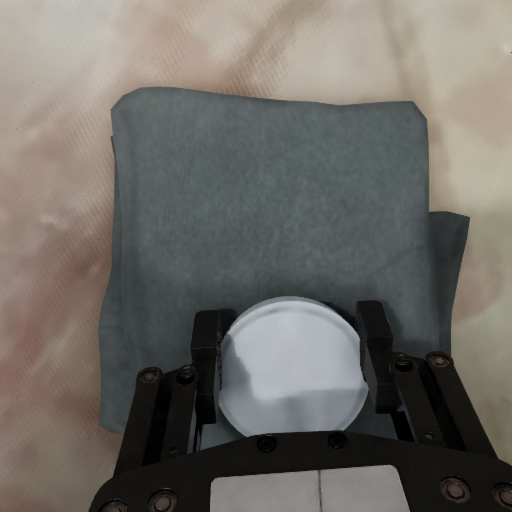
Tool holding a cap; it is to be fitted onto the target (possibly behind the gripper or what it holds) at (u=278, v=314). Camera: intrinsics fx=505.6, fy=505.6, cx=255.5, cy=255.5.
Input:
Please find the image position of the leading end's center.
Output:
[289, 365]
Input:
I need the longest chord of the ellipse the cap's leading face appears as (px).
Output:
144 px
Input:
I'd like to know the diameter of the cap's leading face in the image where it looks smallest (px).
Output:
135 px
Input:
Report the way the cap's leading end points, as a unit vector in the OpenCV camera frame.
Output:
[0.00, -0.18, 0.98]
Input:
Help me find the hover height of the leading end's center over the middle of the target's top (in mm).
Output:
4.3 mm
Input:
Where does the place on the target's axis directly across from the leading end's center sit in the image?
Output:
[279, 319]
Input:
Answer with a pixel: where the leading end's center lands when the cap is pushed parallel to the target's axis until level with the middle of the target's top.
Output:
[288, 360]
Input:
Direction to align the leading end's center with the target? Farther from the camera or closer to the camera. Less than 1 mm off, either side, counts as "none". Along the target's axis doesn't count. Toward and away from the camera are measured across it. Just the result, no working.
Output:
closer
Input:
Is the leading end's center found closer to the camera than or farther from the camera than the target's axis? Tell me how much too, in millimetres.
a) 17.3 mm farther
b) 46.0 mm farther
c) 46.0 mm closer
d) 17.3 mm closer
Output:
a
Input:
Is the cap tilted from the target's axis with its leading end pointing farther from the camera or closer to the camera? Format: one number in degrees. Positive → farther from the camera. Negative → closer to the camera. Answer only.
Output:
3.4
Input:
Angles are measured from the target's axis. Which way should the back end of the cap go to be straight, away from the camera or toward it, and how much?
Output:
Away from the camera, 3.4 degrees.
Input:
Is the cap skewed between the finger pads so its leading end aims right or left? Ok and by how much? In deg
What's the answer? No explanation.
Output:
left, 0.6 degrees
